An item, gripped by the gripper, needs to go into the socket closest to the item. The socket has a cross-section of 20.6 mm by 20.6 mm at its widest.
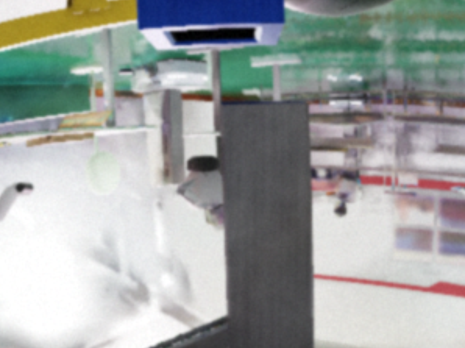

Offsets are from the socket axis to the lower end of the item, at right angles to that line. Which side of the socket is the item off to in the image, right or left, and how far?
Right, 10.9 mm

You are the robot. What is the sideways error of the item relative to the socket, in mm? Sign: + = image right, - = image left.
+10.9 mm

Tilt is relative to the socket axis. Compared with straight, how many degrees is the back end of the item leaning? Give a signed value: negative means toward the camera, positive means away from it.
-9°

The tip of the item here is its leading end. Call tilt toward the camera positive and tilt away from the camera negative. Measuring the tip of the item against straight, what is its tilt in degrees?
-9°

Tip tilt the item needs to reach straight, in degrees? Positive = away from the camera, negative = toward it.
-9°

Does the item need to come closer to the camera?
No.

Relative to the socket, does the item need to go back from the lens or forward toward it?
Back from the lens, 3.6 mm.
